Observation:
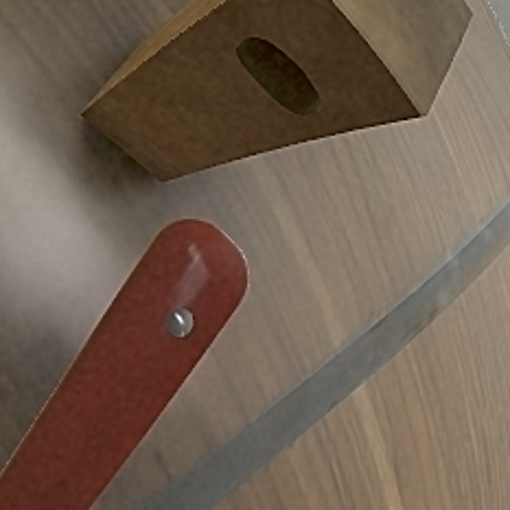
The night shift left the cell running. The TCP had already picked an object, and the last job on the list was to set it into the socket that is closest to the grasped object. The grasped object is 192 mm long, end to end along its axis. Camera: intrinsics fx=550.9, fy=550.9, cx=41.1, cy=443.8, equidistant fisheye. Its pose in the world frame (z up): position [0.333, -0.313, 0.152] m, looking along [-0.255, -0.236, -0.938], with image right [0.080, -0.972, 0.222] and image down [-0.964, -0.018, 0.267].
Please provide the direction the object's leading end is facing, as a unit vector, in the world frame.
[0.87, -0.49, 0.06]
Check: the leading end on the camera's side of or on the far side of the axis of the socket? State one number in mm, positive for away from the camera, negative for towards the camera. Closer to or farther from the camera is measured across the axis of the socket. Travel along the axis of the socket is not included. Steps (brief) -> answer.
Leading end at [222, 235], socket at [279, 76]
Gap along the axis ≈ 33.5 mm
Pushed straight in, it lands at [310, 103]
Its miss has a component of 4.0 px away from the camera
Scale that way ≈ 3.27 px/mm
Offset = 4.0 / 3.27 = 1.2 mm
Answer: 1.2
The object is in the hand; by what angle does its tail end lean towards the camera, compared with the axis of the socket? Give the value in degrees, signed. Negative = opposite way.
-4
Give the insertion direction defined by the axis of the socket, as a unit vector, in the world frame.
[0.85, -0.52, 0.00]
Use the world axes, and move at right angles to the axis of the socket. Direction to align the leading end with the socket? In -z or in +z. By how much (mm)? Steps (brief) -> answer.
Move right ≈ -7.2 mm, along [-0.49, -0.80, 0.34]
Move away from the camera ≈ -1.2 mm, along [-0.18, -0.29, -0.94]
z: -7.2 × 0.34 + -1.2 × -0.94 = -1.3 mm
Answer: -z, 1.3 mm
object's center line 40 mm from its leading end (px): [81, 441]
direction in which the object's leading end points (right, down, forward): [0.56, -0.82, -0.17]
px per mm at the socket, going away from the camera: 3.3
